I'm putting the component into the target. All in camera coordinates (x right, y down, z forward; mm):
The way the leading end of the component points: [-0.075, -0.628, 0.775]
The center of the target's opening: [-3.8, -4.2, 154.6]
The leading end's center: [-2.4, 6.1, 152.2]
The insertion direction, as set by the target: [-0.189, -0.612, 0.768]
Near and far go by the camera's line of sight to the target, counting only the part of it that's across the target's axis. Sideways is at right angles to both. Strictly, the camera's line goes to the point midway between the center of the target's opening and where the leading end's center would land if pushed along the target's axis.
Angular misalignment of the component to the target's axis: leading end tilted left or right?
Right
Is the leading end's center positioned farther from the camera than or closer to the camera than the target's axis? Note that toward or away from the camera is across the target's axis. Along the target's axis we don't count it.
Farther
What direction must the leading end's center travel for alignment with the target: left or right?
Right
